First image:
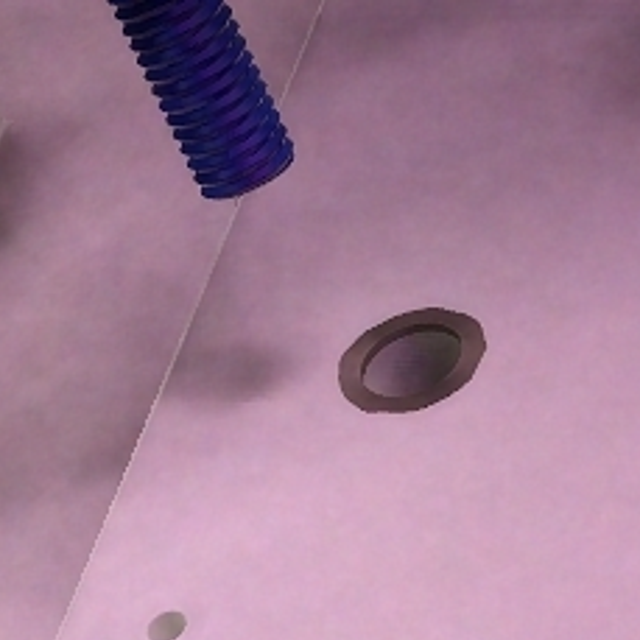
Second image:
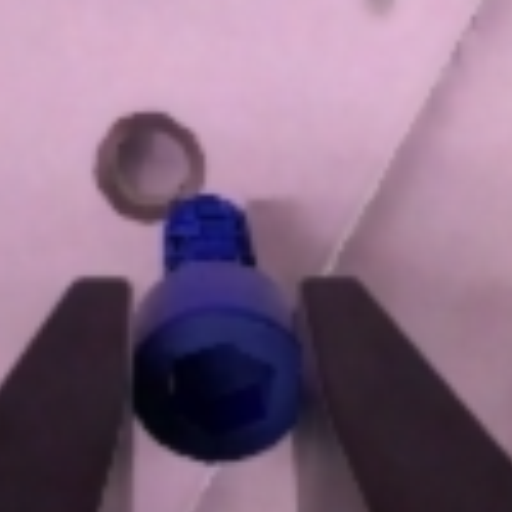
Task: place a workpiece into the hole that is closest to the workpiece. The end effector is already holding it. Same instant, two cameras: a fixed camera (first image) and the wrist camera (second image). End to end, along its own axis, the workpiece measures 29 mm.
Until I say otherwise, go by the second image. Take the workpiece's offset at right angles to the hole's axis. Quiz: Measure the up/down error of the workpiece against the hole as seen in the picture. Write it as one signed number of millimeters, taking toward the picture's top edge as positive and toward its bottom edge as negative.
-3.9 mm
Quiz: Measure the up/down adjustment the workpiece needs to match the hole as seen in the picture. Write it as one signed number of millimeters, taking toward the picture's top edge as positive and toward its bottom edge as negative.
+3.9 mm
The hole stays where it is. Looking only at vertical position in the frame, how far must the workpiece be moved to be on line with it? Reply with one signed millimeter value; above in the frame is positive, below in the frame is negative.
+3.9 mm
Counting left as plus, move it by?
6.2 mm
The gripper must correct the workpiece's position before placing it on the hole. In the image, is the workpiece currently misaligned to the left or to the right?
To the right
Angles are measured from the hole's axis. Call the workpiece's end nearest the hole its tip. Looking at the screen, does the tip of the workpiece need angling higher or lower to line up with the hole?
Lower
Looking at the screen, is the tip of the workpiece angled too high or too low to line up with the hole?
Too high
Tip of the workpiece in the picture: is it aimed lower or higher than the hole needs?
higher
